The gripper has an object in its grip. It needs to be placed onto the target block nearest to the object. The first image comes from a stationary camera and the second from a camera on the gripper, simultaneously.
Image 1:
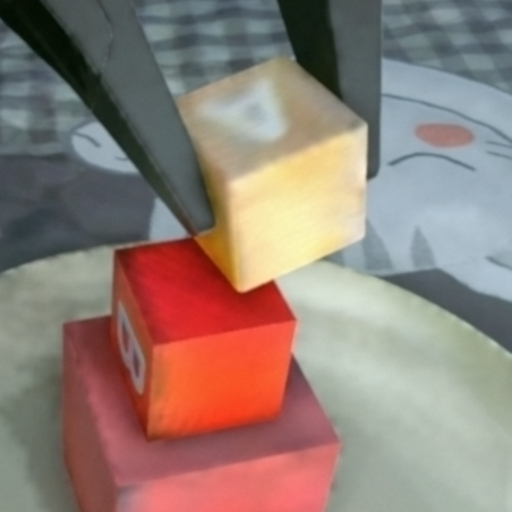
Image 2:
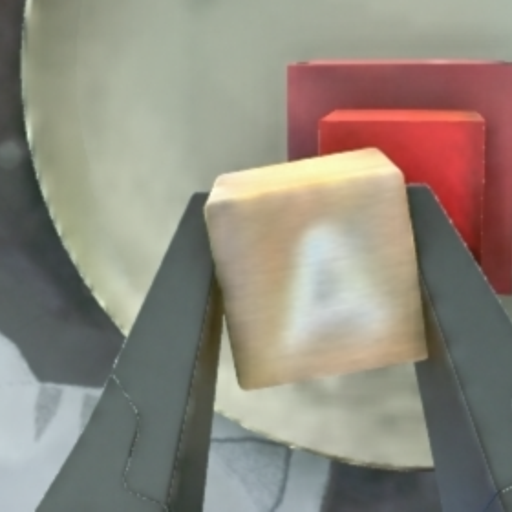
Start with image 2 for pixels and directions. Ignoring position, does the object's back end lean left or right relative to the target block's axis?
right
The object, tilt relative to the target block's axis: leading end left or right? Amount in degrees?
10 deg left
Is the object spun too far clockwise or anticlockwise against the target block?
anticlockwise
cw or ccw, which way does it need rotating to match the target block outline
cw
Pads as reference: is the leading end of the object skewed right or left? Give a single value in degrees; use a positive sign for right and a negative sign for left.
0
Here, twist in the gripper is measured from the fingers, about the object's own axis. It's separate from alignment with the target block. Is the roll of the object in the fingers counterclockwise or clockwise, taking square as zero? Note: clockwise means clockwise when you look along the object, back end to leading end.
counterclockwise
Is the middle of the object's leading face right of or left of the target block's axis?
left
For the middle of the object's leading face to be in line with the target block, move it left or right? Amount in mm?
15.4 mm right
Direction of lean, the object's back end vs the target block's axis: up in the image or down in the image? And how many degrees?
0 deg
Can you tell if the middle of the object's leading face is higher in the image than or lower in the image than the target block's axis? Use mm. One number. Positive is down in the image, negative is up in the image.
6.0
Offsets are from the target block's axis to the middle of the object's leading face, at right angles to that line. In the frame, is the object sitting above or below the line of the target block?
Below
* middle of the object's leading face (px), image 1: [266, 226]
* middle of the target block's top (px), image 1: [202, 283]
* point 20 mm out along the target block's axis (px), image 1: [209, 206]
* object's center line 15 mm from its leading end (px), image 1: [263, 170]
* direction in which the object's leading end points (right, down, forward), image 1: [0.17, 0.69, 0.70]
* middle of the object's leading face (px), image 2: [311, 240]
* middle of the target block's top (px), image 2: [399, 202]
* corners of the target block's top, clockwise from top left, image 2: [317, 119], [486, 120], [481, 284], [318, 279]
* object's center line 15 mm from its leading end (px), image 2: [315, 260]
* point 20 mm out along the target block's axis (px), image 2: [396, 224]
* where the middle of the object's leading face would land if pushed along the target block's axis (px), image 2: [315, 231]
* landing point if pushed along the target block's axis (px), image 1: [262, 253]
